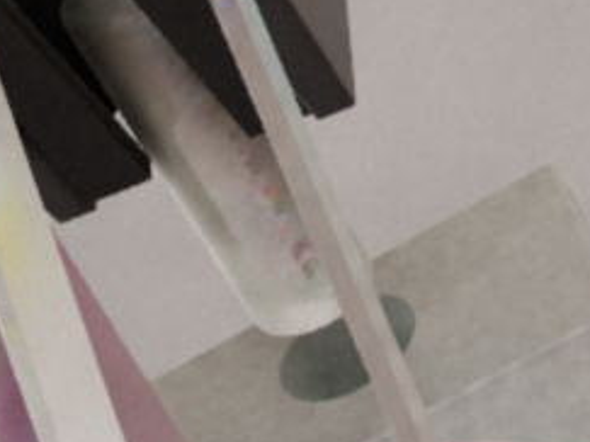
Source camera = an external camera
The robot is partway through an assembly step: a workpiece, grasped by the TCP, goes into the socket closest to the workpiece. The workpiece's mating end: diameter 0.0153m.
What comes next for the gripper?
Swing the workpiece's top 2° toward the viewer, pivoting on its bottom. Then guide it straight in.
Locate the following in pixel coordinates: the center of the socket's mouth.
(347, 347)
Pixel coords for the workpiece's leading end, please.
(319, 301)
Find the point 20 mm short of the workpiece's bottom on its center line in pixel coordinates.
(239, 168)
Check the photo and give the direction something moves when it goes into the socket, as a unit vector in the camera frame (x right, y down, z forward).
[0.50, 0.69, 0.53]
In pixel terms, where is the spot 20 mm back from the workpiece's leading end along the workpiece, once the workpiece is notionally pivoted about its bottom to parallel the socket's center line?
(237, 173)
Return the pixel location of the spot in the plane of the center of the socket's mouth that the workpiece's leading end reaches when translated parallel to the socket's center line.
(349, 347)
